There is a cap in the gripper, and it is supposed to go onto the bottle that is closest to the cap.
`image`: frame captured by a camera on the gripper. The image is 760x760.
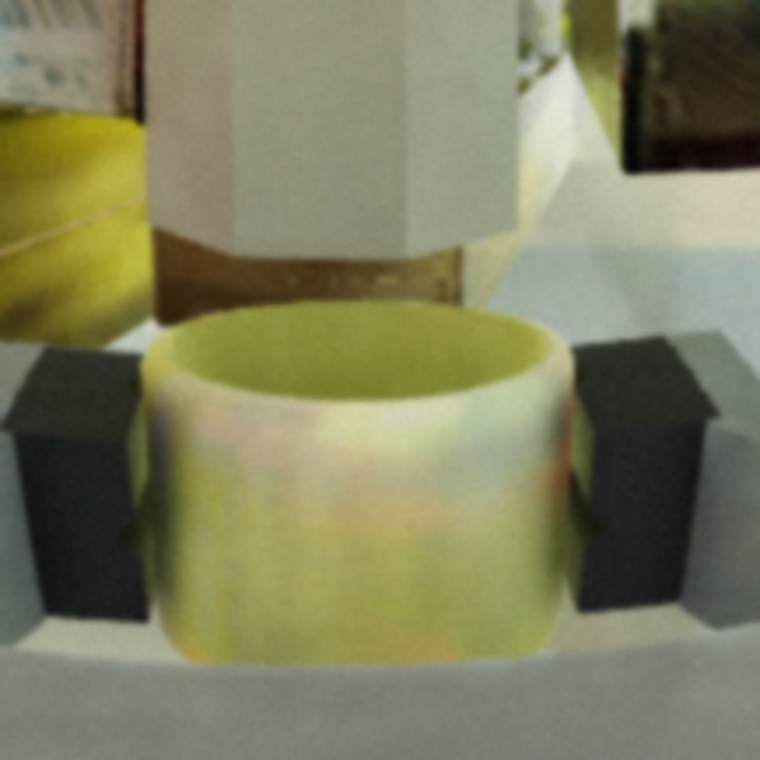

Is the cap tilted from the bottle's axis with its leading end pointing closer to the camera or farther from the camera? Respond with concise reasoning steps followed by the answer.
Leading end at [357, 343]
20 mm back along its center line: [360, 563]
If it were straight, that would be at [359, 554]
The difference has a component of 9.3 px closer to the camera
At about 5.88 px/mm, that's 9.3 / 5.88 = 1.6 mm
Its tail end leans asin(1.6 / 20) = 5° that way, so its leading end points farther from the camera
Answer: Farther
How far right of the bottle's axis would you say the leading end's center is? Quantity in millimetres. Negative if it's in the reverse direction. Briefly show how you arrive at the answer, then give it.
Leading end at [357, 343], bottle at [335, 214]
Gap along the axis ≈ 11.1 mm
Pushed straight on, it lands at [356, 209]
Its miss has a component of 20.7 px right
Scale that way ≈ 13.14 px/mm
Offset = 20.7 / 13.14 = 1.6 mm
Answer: 1.6
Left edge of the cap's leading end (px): [143, 338]
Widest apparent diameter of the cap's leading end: 432 px
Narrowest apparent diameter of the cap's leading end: 113 px
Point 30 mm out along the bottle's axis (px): [340, 554]
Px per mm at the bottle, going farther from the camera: 2.9
